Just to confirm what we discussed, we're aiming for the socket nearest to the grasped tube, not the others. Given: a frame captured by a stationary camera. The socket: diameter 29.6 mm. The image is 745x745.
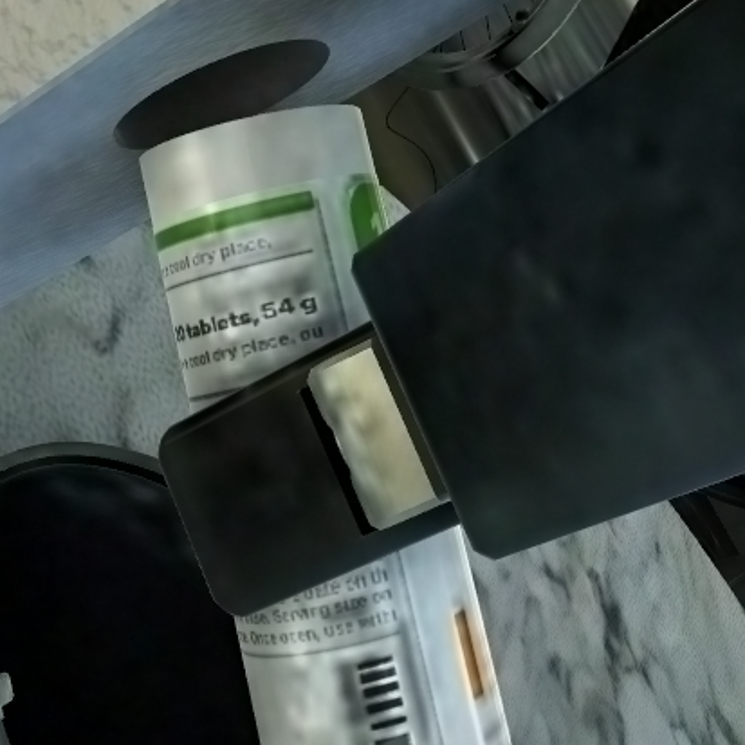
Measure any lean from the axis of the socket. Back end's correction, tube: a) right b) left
a

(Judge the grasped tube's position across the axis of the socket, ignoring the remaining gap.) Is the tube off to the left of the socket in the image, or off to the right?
It's off to the right.

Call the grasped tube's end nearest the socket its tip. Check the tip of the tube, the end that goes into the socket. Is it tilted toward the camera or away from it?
Toward the camera

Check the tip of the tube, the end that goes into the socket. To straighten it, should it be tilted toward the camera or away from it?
Away from it
